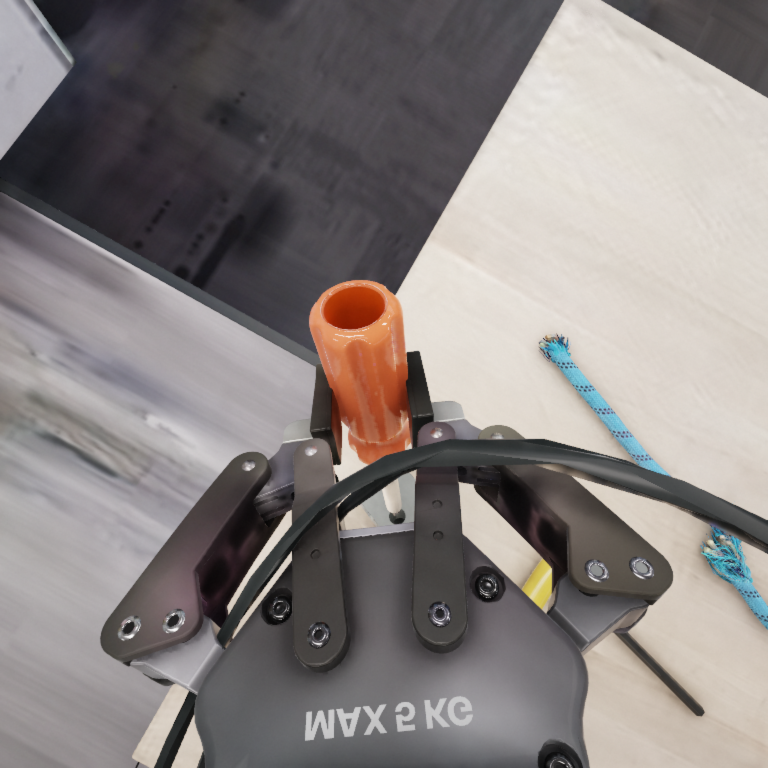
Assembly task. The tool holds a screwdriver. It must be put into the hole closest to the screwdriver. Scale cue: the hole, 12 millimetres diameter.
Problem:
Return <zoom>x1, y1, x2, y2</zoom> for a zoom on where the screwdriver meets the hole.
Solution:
<zoom>360, 460, 460, 560</zoom>
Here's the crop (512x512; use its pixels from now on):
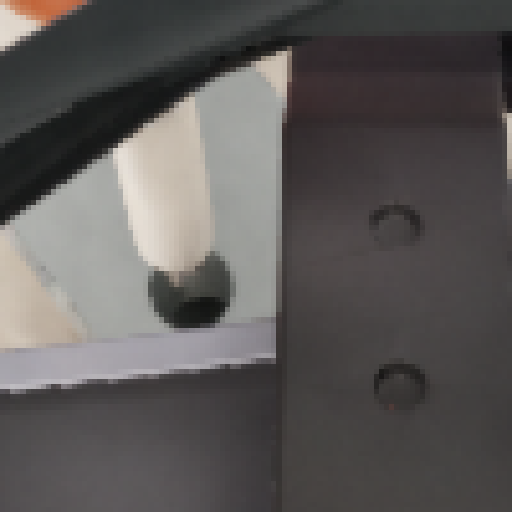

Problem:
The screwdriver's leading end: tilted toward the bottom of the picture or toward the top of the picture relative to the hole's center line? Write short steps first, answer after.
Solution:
Leading end at (182, 271)
30 mm back along its center line: (165, 188)
If it were straight, that would be at (164, 211)
The difference has a component of 23.2 px toward the top of the picture
At about 8.43 px/mm, that's 23.2 / 8.43 = 2.8 mm
Its tail end leans asin(2.8 / 30) = 5° that way, so its leading end points toward the bottom of the picture
Final answer: down

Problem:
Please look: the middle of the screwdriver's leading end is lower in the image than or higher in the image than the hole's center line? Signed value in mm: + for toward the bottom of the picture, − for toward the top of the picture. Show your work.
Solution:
Leading end at (182, 271), hole at (191, 287)
Gap along the axis ≈ 24.9 mm
Pushed straight in, it lands at (194, 314)
Its miss has a component of 26.9 px toward the bottom of the picture
Scale that way ≈ 7.29 px/mm
Offset = 26.9 / 7.29 = 3.7 mm
Final answer: 3.7
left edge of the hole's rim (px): (148, 288)
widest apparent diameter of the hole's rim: 87 px
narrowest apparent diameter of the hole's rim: 84 px
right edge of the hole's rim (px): (233, 286)
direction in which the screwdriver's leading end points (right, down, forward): [0.09, 0.58, 0.81]
